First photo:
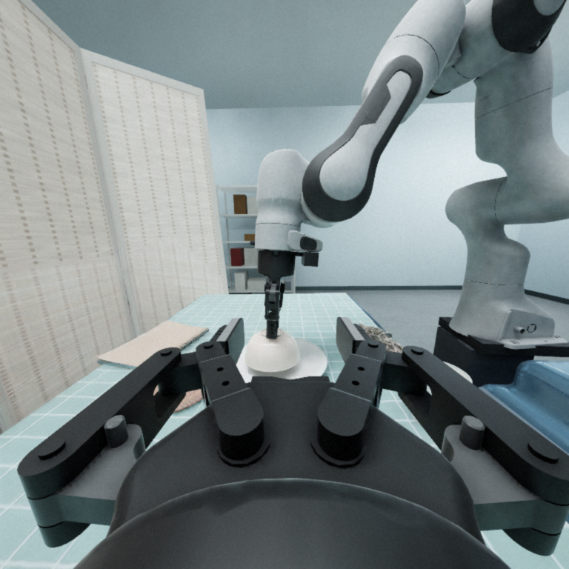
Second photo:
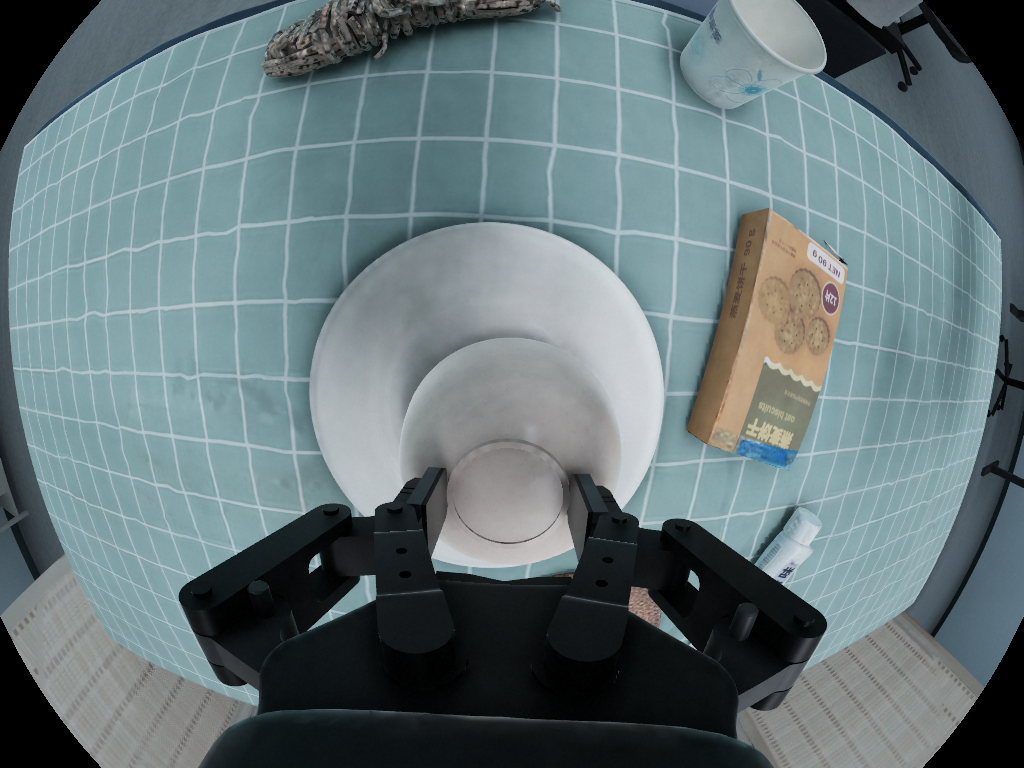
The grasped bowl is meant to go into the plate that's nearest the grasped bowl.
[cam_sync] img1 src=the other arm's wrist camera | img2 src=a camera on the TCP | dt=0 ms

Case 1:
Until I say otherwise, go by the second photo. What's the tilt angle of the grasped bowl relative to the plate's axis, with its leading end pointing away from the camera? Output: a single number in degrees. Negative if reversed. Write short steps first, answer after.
If it were straight, the grasped bowl would be seen about 22° from end-on
It's seen about 21° from end-on
Its rear end leans 22 - 21 = 1° nearer to the camera, so its leading end points further from the camera
Final answer: 1
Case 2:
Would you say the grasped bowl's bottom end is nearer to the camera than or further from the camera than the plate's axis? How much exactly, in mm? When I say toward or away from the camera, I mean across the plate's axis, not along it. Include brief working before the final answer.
The second photo: leading end at (510, 447), plate at (488, 413)
The first photo: leading end at (272, 357), plate at (280, 358)
Let g be the gap along the axis, d the offset away from the second photo's camera, and s the offset to the right in the second photo
s ≈ 9.6 mm
In the second photo it looks 18.6 mm out along the axis: 0.28 g + 0.96 d - 0.08 s = 18.6
In the first photo it looks 2.6 mm out along the axis: 0.85 g - 0.05 d - 0.53 s = 2.6
Solving: g = 10.1 mm, d = 17.2 mm
Final answer: 17.2 mm further
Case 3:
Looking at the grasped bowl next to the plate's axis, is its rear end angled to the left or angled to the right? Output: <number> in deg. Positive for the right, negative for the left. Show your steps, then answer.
Leading end at (510, 447)
50 mm back along its center line: (508, 491)
If it were straight, that would be at (518, 491)
The difference has a component of 10.1 px to the left
At about 2.43 px/mm, that's 10.1 / 2.43 = 4.2 mm
Its rear end leans asin(4.2 / 50) = 5° that way, so its leading end points to the right
Final answer: -5
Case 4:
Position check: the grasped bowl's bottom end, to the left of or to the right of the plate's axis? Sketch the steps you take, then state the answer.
Leading end at (510, 447), plate at (488, 413)
Gap along the axis ≈ 9.9 mm
Pushed straight in, it lands at (509, 441)
Its miss has a component of 17.5 px to the right
Scale that way ≈ 1.82 px/mm
Offset = 17.5 / 1.82 = 9.6 mm
Final answer: Right
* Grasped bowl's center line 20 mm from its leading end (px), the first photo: (272, 348)
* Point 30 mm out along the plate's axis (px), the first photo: (279, 346)
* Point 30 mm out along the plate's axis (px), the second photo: (489, 432)
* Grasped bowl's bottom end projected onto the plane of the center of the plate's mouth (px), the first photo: (272, 361)
